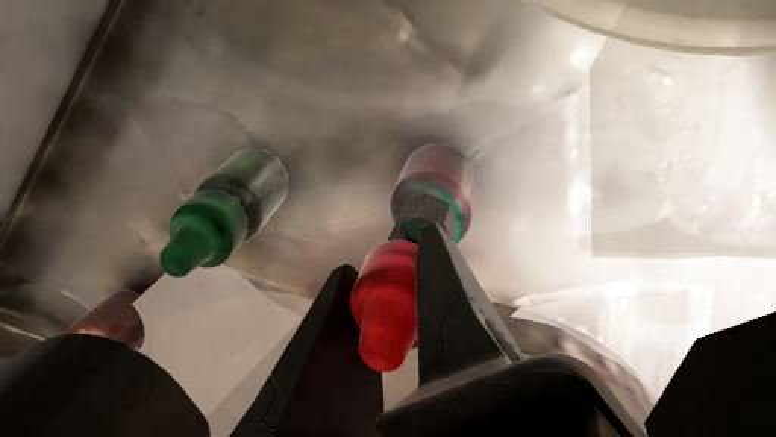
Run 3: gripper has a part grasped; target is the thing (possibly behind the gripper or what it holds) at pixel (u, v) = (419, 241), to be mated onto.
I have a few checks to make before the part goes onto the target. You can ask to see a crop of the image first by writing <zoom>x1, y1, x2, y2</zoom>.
<zoom>270, 120, 520, 370</zoom>
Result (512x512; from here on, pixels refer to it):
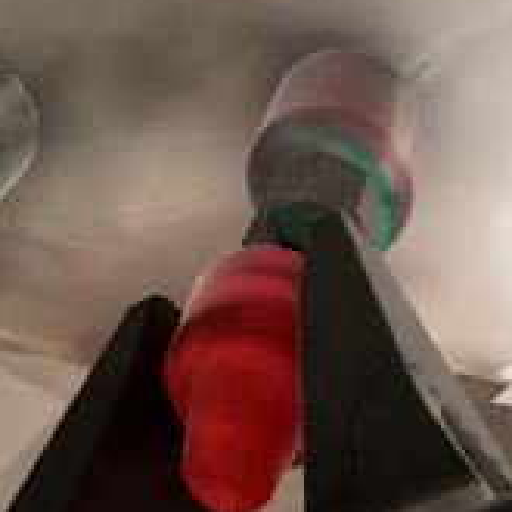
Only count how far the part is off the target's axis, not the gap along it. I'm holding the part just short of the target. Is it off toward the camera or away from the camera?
It's off away from the camera.
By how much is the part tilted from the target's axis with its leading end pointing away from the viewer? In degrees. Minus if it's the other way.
-1
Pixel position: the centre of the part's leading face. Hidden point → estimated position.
(278, 324)
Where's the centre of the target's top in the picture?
(306, 249)
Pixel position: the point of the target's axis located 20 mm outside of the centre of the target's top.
(279, 321)
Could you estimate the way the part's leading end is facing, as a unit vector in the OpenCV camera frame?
[0.21, -0.39, 0.90]
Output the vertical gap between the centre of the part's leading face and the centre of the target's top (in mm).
17.3
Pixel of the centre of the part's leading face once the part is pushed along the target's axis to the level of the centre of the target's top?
(301, 261)
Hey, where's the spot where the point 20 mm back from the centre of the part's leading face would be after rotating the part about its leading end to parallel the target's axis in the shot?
(244, 411)
